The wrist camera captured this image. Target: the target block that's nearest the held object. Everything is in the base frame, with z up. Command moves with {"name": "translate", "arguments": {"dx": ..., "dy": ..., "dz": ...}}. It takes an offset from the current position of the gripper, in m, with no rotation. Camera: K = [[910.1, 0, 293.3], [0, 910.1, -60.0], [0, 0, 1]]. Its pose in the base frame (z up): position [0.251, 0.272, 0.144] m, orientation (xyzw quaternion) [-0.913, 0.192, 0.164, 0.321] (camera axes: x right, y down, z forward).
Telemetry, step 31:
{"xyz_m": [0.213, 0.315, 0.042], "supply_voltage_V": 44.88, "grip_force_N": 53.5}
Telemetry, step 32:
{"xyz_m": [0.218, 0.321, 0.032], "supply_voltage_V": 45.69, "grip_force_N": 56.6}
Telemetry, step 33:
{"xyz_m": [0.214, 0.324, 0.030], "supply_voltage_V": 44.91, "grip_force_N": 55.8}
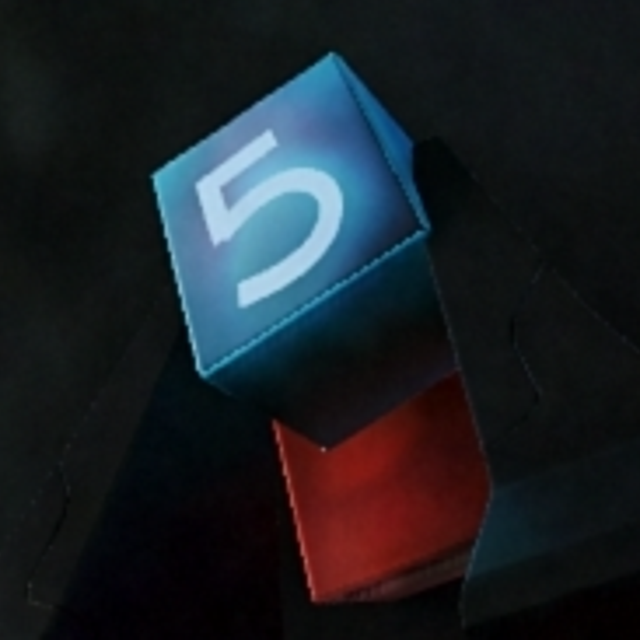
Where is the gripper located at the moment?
[0.214, 0.324, 0.030]

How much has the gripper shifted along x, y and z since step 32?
[-0.004, 0.003, -0.002]

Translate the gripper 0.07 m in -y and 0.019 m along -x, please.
{"name": "translate", "arguments": {"dx": -0.019, "dy": -0.070, "dz": 0.000}}

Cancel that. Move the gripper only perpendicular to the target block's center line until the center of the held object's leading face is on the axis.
{"name": "translate", "arguments": {"dx": -0.007, "dy": -0.015, "dz": 0.000}}
